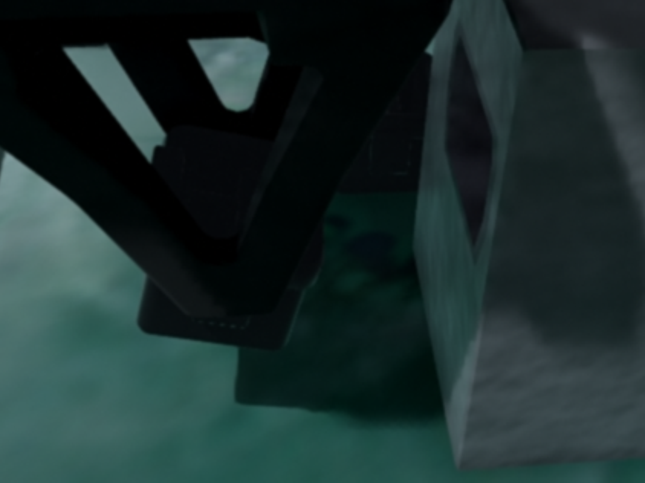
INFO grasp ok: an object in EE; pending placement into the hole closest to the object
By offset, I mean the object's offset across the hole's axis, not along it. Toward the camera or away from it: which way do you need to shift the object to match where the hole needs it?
Toward

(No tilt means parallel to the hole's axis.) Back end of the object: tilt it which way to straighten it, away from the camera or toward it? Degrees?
Away from the camera, 5°

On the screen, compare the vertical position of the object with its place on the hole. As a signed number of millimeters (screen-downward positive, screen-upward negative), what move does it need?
-18.3 mm

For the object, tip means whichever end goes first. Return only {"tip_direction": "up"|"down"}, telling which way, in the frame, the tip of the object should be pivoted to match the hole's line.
{"tip_direction": "up"}

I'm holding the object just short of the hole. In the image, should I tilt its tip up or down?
Up
